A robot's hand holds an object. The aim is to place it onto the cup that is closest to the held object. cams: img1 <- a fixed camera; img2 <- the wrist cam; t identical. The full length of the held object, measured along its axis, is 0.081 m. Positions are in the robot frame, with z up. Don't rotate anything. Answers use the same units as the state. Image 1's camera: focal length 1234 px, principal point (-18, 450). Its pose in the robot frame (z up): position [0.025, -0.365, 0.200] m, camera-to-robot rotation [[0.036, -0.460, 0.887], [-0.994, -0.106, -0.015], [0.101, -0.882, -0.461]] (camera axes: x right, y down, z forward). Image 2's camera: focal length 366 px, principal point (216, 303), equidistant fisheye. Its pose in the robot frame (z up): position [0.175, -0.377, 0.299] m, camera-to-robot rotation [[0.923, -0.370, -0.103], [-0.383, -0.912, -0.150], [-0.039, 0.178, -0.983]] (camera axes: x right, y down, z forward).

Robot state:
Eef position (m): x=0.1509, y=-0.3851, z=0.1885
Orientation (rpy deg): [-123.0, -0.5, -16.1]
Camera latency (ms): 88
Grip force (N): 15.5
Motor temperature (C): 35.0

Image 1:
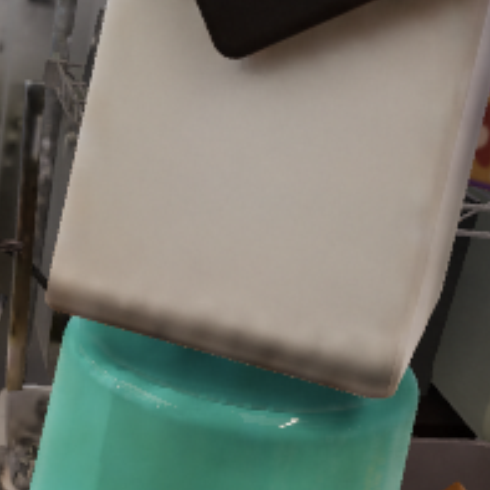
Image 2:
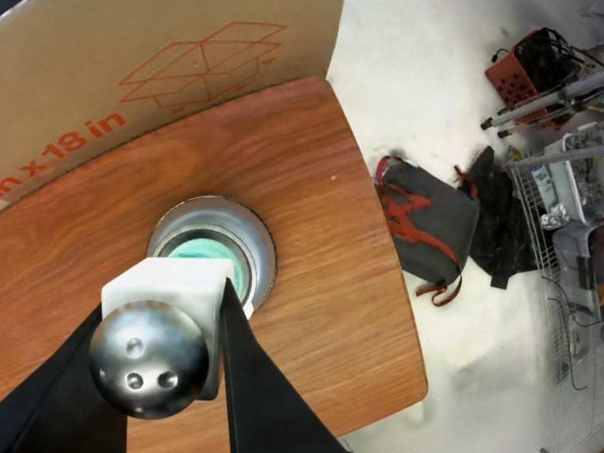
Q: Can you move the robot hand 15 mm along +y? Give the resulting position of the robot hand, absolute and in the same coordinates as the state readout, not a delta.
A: x=0.1509, y=-0.3701, z=0.1885
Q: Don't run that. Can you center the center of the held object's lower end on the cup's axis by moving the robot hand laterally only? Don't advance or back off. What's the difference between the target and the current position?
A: x=-0.0003, y=0.0003, z=0.0000
